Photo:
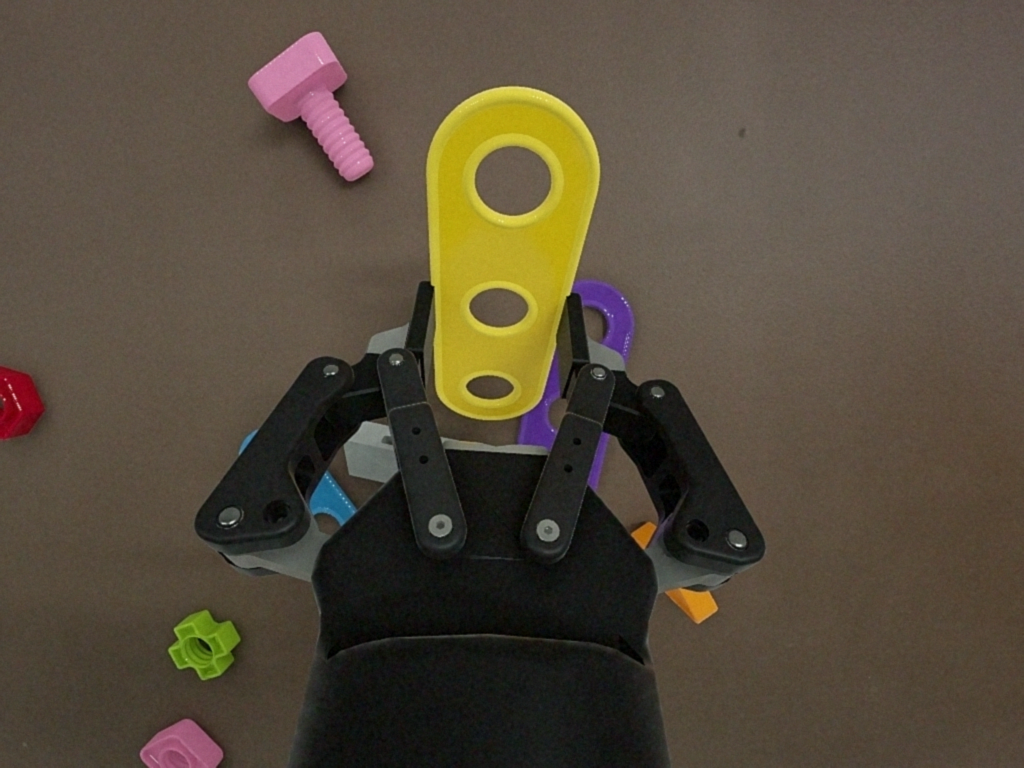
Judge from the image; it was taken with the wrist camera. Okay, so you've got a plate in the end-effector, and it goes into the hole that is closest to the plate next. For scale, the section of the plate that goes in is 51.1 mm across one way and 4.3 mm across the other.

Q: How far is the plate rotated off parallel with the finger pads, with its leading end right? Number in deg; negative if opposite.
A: 0
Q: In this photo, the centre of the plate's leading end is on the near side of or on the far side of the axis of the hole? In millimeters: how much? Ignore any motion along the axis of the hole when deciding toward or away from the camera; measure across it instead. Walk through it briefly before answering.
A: Leading end at [486, 417], hole at [427, 448]
Gap along the axis ≈ 28.1 mm
Pushed straight in, it lands at [483, 453]
Its miss has a component of 4.1 px to the near side
Scale that way ≈ 1.32 px/mm
Offset = 4.1 / 1.32 = 3.1 mm
Answer: 3.1 mm to the near side
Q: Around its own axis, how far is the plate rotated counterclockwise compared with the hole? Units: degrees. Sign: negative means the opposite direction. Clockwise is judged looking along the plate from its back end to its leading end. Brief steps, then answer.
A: Across its leading end, its midline runs from [470, 416] to [502, 418]
Matched to the hole, that would run from [470, 413] to [502, 421]
So it's rolled about 12° counterclockwise
Answer: 12
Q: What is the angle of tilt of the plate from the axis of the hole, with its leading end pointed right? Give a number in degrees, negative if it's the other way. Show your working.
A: Leading end at [486, 417]
50 mm back along its center line: [493, 355]
If it were straight, that would be at [493, 338]
The difference has a component of 1.1 px left
At about 2.21 px/mm, that's 1.1 / 2.21 = 0.5 mm
Its back end leans asin(0.5 / 50) = 1° that way, so its leading end points right
Answer: 1
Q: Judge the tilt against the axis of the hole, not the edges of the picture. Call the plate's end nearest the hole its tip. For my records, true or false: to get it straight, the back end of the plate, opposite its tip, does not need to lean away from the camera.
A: False
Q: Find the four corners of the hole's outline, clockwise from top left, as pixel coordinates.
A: [384, 435], [474, 454], [471, 462], [379, 442]
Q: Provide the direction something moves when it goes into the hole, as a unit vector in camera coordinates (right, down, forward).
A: [-0.10, 0.77, 0.63]
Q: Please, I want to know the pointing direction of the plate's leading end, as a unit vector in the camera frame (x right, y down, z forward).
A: [-0.10, 0.60, 0.79]
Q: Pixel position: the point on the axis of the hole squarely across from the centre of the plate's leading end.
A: [426, 411]
